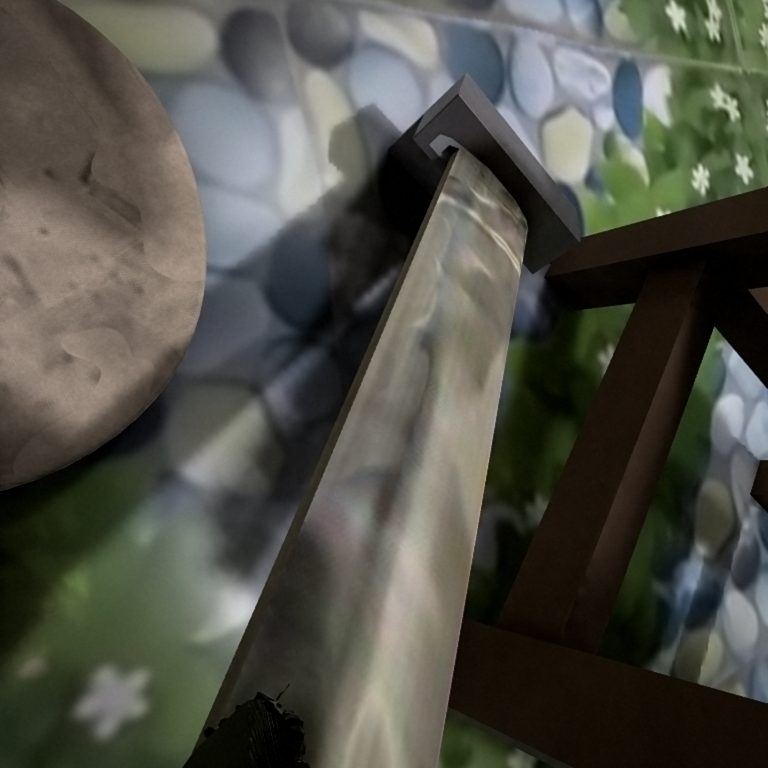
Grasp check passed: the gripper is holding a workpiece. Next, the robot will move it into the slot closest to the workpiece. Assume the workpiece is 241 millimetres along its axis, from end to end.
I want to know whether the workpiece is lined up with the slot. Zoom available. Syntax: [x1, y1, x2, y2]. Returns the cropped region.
[270, 100, 650, 480]
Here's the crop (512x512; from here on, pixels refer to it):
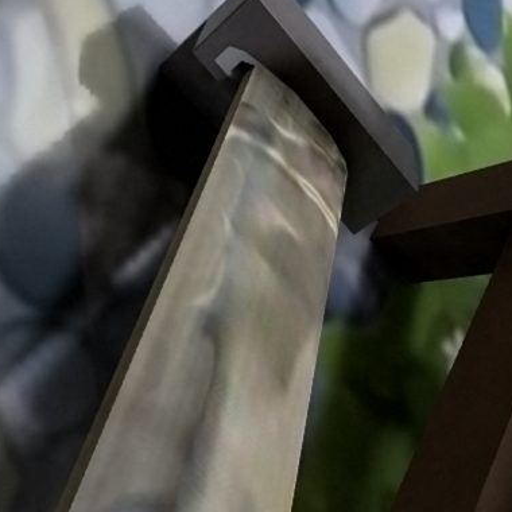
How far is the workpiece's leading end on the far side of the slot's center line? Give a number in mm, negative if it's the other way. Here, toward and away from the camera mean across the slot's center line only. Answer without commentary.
1
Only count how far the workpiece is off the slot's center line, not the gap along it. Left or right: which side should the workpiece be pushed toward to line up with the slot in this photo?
left
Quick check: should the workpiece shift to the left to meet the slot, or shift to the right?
It should shift to the left.
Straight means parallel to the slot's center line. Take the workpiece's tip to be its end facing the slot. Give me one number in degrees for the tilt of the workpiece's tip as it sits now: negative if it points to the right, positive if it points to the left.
-3°
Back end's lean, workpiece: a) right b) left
b
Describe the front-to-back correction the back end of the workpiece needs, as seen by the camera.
Leaning toward the camera
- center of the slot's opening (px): (289, 118)
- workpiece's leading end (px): (301, 122)
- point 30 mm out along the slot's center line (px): (282, 156)
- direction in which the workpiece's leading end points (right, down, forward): [0.25, -0.66, 0.71]
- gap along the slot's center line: 1 mm
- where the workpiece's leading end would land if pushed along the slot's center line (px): (302, 121)
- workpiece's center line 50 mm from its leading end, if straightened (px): (292, 191)
